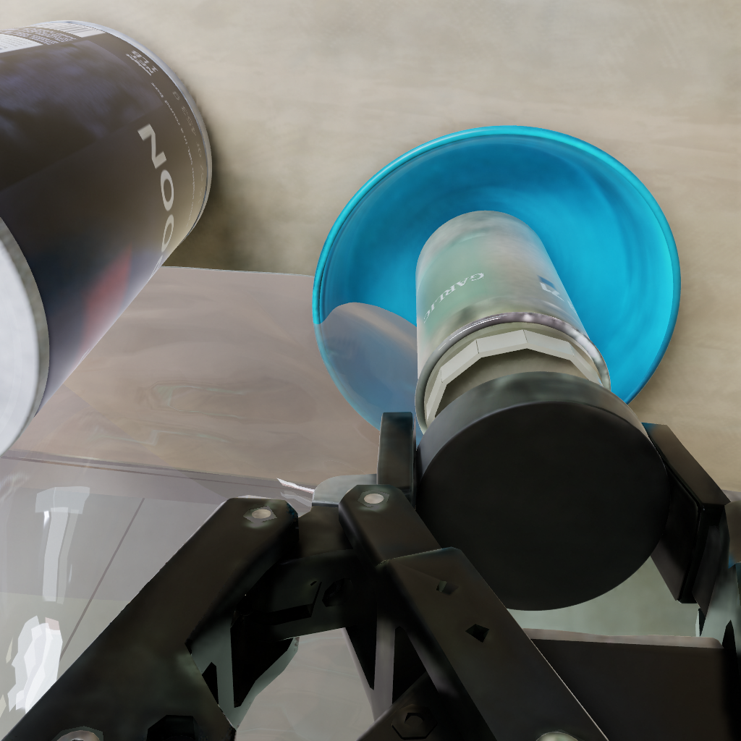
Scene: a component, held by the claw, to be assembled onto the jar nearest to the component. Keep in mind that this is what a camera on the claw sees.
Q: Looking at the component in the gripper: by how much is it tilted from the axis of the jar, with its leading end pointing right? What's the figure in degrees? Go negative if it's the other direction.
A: -2
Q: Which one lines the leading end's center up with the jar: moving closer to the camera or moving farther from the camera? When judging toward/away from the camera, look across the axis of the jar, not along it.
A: farther
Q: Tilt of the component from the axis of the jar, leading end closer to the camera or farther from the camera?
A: farther
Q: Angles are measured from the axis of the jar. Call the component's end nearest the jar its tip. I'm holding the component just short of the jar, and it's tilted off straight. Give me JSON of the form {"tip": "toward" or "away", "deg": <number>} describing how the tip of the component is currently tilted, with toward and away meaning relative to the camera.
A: {"tip": "away", "deg": 4}
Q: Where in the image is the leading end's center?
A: (530, 479)
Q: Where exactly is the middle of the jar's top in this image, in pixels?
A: (517, 423)
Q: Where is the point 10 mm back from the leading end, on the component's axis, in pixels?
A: (539, 506)
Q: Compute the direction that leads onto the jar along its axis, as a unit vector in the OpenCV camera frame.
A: [0.04, -0.48, 0.88]
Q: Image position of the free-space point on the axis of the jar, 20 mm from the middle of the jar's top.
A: (529, 472)
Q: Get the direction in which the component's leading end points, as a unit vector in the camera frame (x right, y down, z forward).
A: [0.03, -0.41, 0.91]
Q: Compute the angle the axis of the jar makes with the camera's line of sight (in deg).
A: 34 degrees
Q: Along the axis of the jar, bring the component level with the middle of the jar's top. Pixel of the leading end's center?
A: (513, 410)
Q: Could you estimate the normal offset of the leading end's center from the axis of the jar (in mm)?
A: 3.9 mm
